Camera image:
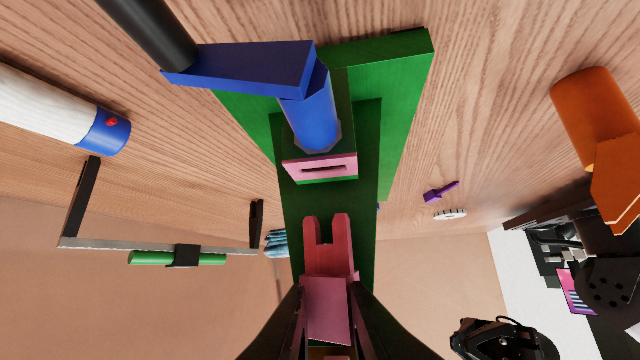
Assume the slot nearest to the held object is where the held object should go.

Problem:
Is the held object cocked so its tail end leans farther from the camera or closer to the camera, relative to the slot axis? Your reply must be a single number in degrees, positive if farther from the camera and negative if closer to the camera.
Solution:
10
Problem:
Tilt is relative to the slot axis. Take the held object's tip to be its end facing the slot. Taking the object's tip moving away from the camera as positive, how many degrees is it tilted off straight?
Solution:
-10°
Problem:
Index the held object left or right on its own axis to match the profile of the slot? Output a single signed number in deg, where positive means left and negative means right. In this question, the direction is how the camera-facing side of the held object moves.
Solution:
-20
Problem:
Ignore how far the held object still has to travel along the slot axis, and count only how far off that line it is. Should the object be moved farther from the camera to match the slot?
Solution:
Yes
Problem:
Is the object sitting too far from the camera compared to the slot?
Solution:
No
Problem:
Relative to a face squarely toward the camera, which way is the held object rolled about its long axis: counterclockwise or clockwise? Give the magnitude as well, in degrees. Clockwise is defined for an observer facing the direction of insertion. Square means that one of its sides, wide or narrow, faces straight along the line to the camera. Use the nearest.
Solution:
counterclockwise, 27°
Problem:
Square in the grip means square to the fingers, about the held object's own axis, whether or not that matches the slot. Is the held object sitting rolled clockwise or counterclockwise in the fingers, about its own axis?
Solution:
counterclockwise
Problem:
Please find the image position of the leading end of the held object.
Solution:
(324, 214)
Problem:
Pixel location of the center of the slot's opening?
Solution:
(322, 170)
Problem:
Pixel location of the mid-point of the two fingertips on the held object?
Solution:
(327, 296)
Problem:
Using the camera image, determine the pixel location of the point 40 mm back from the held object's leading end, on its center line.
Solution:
(332, 319)
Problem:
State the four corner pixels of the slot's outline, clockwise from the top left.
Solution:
(298, 170), (344, 165), (345, 170), (301, 174)
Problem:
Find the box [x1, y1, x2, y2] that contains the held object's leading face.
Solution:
[302, 212, 348, 216]
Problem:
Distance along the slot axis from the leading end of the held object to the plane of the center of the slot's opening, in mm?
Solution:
21.1 mm
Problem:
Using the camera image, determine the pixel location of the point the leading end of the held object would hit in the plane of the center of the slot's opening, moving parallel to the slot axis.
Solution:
(322, 168)
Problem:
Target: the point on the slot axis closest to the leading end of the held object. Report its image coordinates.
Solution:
(324, 215)
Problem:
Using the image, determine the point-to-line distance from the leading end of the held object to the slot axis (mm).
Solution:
1.8 mm
